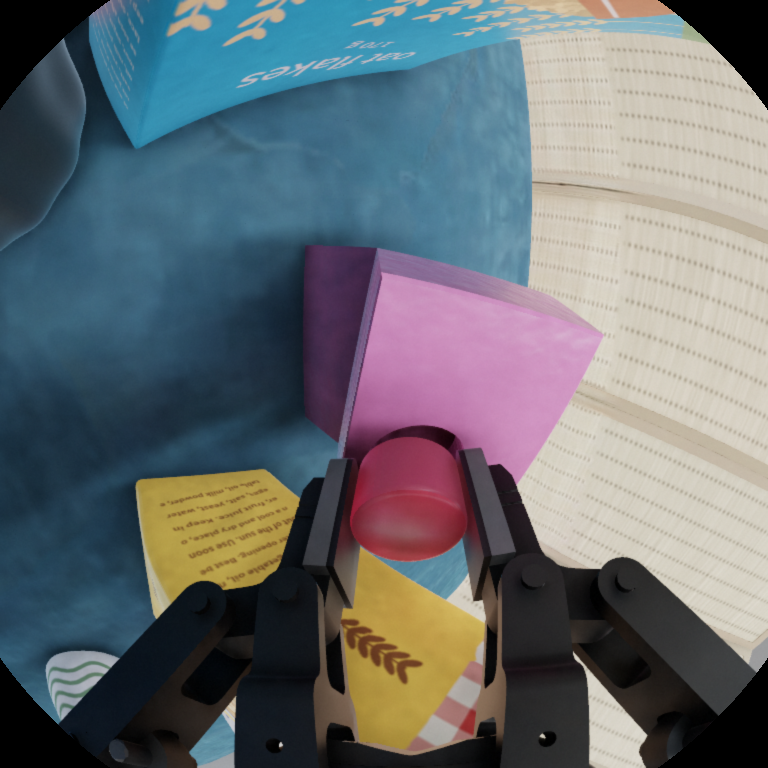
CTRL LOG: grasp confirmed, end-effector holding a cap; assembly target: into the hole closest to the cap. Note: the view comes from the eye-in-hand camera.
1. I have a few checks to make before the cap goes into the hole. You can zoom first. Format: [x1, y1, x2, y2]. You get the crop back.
[300, 350, 540, 590]
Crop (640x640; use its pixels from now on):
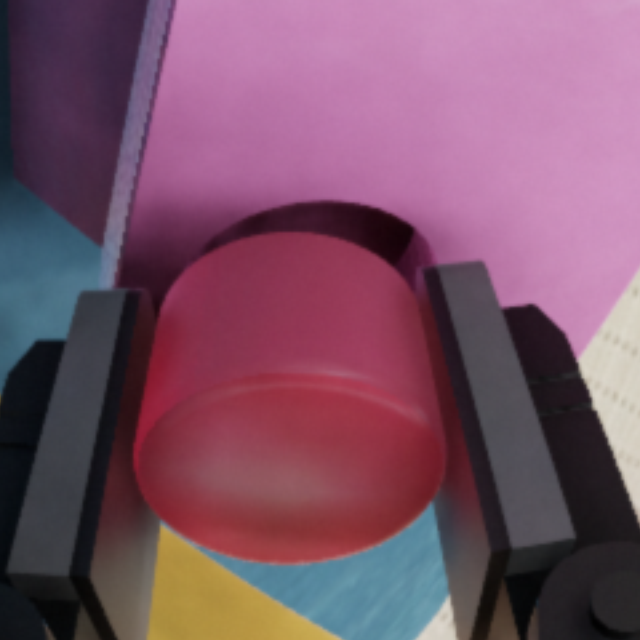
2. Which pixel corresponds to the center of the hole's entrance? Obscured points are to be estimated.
(309, 302)
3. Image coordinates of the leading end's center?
(289, 341)
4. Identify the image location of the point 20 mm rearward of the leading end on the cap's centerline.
(289, 478)
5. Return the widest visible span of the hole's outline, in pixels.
268 px
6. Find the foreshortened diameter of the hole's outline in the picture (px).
180 px
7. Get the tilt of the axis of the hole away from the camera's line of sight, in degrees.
47.7°
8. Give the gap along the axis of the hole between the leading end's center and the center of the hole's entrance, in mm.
5.5 mm
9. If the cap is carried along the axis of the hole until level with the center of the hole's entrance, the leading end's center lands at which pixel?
(285, 305)
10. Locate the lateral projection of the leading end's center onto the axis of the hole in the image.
(315, 338)
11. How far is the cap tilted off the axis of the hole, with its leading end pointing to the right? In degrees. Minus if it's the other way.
+4.5
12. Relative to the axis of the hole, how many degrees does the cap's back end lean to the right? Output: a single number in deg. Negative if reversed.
-4.5
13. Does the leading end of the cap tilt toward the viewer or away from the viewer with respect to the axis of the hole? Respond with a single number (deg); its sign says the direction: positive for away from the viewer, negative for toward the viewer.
+9.4
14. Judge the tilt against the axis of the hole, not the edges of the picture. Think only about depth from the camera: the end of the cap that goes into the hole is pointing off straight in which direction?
Away from the camera
